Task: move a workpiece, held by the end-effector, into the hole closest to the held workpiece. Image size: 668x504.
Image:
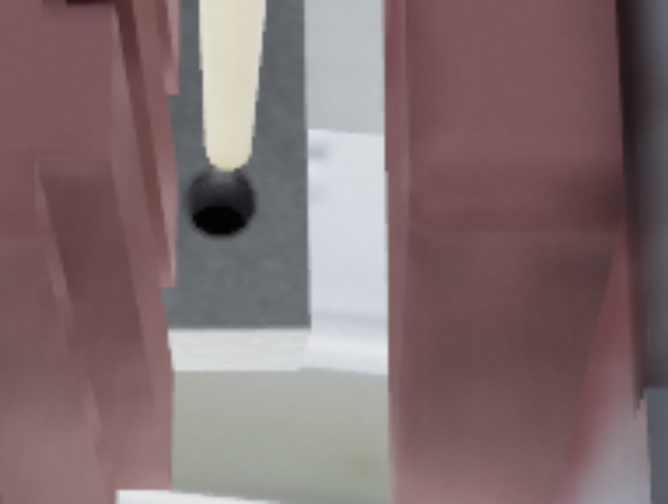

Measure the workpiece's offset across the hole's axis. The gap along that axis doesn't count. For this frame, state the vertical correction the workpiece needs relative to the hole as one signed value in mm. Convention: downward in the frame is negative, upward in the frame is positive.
-2.4 mm
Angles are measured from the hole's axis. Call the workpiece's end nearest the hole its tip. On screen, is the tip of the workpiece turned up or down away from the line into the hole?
down
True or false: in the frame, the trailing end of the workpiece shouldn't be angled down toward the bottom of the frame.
False
